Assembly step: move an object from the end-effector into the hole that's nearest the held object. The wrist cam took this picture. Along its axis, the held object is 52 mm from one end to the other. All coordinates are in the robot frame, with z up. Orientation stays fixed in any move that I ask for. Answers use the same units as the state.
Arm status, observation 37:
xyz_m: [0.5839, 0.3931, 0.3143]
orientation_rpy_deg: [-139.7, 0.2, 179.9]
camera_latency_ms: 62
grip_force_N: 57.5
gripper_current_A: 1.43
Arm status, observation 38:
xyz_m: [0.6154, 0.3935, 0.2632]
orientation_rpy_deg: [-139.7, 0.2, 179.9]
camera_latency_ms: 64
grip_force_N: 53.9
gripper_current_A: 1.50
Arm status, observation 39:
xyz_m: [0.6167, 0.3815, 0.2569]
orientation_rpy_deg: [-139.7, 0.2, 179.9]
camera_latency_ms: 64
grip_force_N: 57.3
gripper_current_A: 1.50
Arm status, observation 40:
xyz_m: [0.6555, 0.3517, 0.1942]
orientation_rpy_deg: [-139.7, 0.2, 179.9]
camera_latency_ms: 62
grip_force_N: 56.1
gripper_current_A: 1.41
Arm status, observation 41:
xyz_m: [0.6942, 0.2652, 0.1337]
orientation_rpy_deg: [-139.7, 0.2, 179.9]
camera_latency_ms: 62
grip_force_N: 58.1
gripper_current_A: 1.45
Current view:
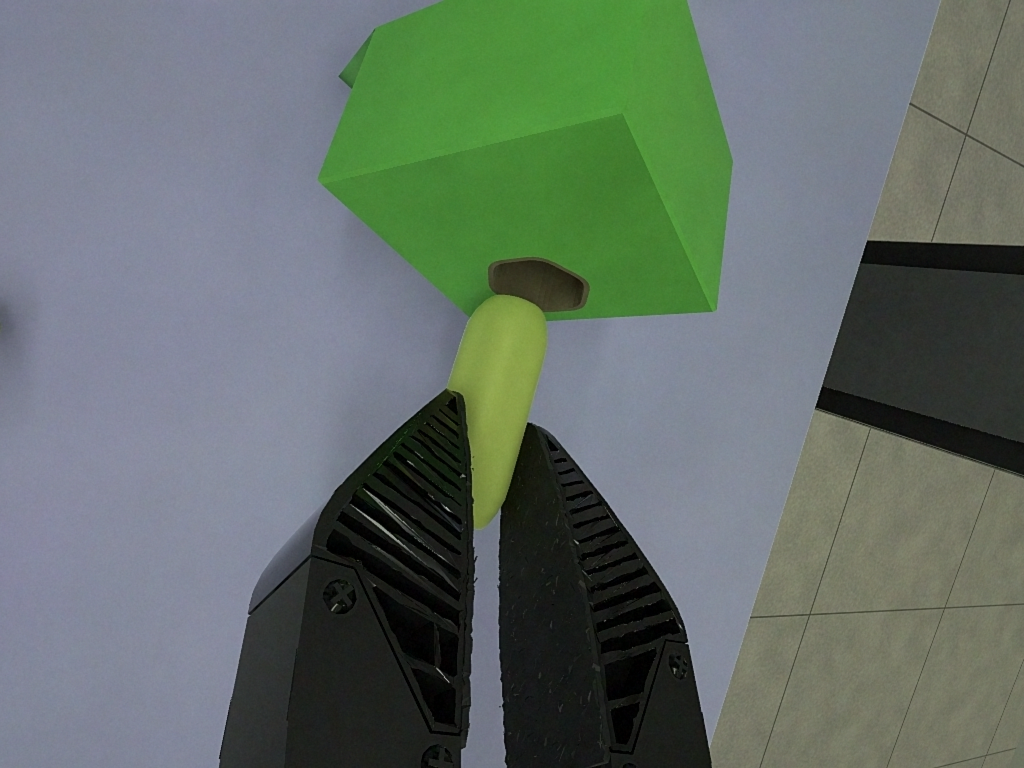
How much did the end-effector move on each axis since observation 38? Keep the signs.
[0.0788, -0.1283, -0.1295]
